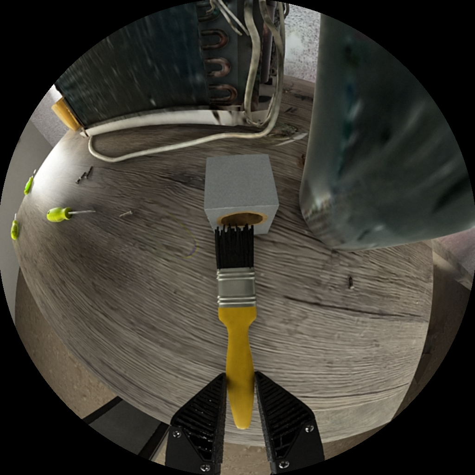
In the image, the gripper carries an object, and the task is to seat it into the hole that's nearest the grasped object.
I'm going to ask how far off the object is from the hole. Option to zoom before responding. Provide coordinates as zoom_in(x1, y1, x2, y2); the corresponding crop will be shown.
zoom_in(140, 210, 340, 410)
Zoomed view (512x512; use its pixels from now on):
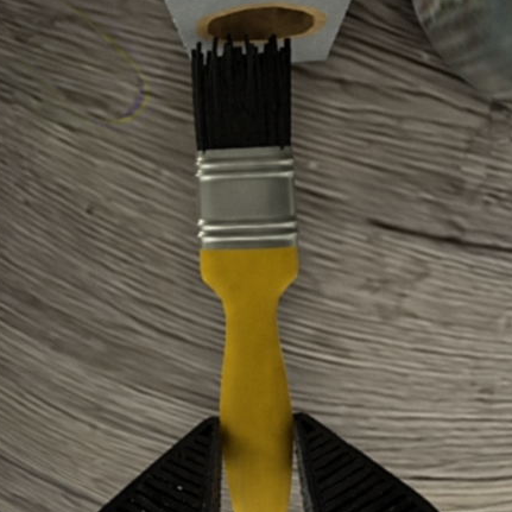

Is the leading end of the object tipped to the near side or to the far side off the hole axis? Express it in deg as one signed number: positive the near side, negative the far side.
0.2

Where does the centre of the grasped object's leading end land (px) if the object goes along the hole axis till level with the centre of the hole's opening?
(238, 29)

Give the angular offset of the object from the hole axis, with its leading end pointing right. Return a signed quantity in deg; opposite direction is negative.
0.9

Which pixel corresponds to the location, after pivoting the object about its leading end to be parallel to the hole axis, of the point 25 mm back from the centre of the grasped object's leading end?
(244, 128)

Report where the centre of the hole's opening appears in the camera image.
(260, 25)

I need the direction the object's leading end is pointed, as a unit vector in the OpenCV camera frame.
[-0.04, -0.95, 0.31]

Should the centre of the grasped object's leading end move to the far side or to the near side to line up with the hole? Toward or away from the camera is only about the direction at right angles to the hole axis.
Near side

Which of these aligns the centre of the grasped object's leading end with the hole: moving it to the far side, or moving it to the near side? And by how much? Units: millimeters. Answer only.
Near side, 2.3 mm

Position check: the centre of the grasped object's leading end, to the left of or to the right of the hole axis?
Left

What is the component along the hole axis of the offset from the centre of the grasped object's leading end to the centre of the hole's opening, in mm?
4.0 mm
